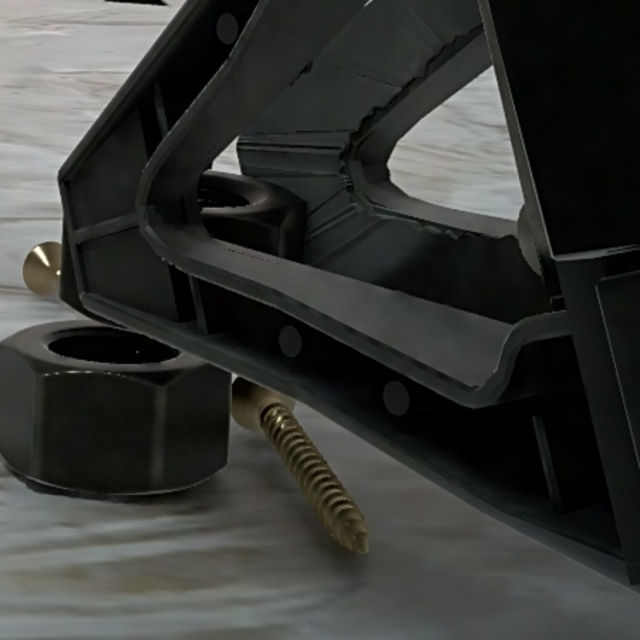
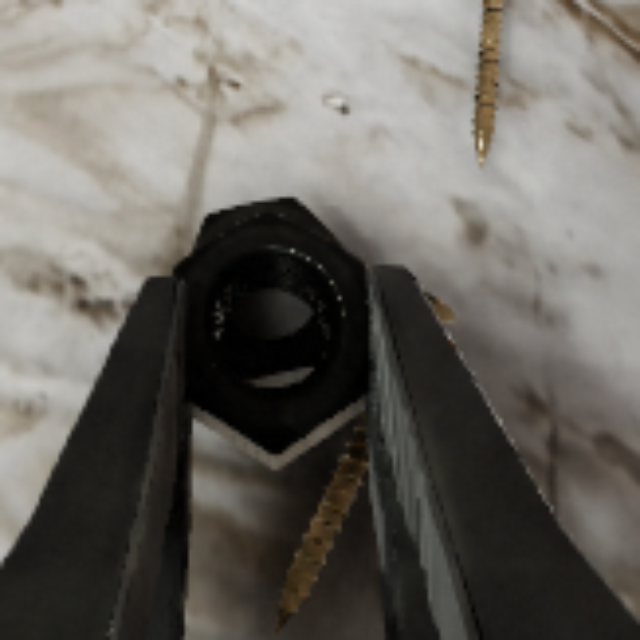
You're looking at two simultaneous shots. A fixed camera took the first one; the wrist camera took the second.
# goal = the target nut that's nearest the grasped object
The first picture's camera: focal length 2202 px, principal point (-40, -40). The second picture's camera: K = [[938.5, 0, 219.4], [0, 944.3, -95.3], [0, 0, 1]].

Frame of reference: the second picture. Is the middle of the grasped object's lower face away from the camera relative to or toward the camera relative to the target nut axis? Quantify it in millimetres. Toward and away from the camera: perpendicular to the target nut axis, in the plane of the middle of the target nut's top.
9 mm toward
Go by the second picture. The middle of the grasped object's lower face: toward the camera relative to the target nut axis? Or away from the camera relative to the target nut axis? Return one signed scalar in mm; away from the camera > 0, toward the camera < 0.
-9
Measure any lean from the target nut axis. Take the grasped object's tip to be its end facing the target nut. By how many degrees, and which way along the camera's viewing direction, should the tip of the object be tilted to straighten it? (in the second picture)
2° toward the camera
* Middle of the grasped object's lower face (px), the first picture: (180, 310)
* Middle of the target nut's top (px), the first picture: (114, 344)
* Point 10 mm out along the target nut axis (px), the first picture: (118, 244)
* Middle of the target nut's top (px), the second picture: (266, 282)
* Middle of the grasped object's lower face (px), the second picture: (271, 348)
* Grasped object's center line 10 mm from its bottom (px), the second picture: (271, 325)
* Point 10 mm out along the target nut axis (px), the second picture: (266, 254)
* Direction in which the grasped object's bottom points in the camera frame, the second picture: [0.05, 0.61, 0.79]
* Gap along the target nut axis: 5 mm
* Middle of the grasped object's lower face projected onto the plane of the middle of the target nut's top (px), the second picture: (271, 360)
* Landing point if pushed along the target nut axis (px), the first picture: (178, 364)
